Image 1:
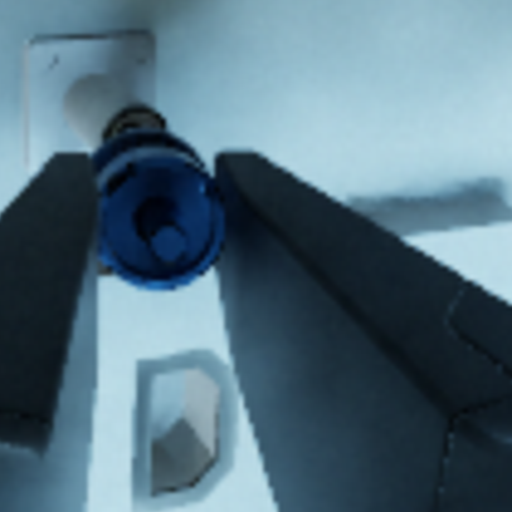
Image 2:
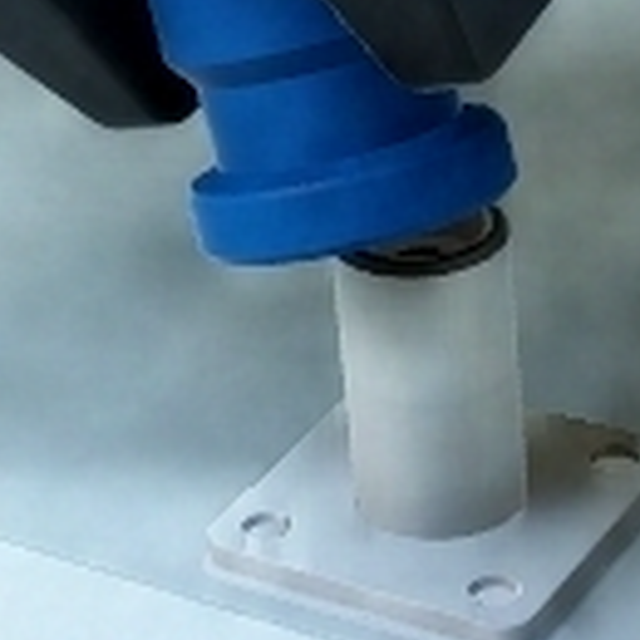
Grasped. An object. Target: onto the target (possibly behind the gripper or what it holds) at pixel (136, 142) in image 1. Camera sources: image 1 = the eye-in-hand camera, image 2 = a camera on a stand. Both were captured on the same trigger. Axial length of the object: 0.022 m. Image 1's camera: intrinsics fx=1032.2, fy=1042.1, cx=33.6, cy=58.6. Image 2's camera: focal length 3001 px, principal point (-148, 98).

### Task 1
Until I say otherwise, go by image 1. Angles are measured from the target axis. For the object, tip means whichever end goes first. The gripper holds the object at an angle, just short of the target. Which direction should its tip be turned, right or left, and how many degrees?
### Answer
Left, 16.3 degrees
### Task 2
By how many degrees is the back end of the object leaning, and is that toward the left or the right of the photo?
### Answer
16.3°, toward the left.
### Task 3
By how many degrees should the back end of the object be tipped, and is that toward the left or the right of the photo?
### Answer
16.3°, toward the right.
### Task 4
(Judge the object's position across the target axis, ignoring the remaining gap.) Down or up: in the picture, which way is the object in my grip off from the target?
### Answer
down
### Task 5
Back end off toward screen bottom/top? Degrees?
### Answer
Toward screen top, 9.3°
